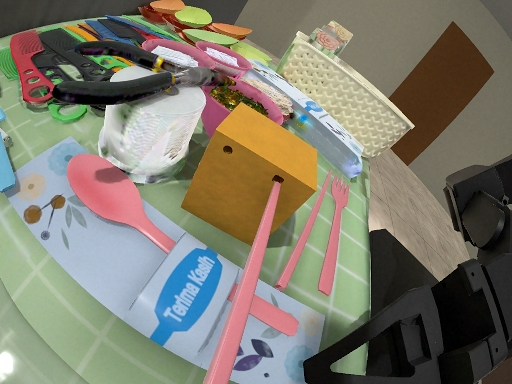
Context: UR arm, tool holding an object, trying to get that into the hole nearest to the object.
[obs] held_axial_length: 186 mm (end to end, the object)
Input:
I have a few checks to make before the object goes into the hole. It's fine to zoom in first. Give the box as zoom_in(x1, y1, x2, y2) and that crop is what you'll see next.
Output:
zoom_in(230, 150, 330, 250)
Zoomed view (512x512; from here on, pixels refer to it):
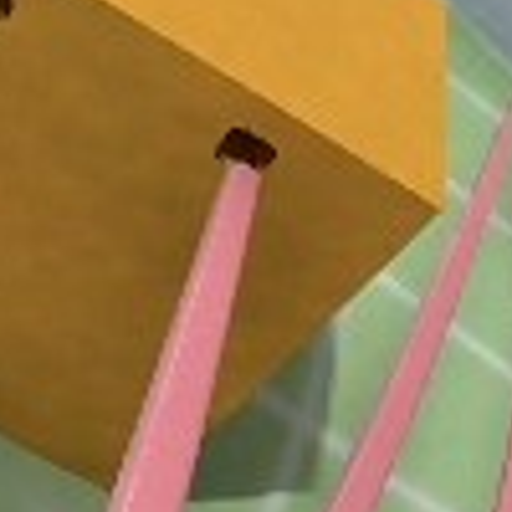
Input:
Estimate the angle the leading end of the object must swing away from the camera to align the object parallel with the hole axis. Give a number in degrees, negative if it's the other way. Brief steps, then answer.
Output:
If it were straight, the object would be seen about 38° from end-on
It's seen about 37° from end-on
Its rear end leans 38 - 37 = 1° towards the camera, so its leading end points away from the camera
=> -1
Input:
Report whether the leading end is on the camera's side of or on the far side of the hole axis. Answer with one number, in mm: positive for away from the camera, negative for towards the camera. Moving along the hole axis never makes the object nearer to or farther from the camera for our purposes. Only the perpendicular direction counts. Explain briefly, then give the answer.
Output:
Leading end at [242, 177], hole at [245, 153]
Gap along the axis ≈ 0.3 mm
Pushed straight in, it lands at [242, 175]
Its miss has a component of 22.2 px away from the camera
Scale that way ≈ 8.48 px/mm
Offset = 22.2 / 8.48 = 2.6 mm
=> 2.6
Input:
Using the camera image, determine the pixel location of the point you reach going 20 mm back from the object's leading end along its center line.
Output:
[200, 320]
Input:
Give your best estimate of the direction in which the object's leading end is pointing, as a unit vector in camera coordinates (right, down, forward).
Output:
[0.24, -0.61, 0.76]
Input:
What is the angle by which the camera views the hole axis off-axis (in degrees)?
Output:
36
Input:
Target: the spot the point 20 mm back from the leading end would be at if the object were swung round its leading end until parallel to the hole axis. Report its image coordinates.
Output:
[205, 322]
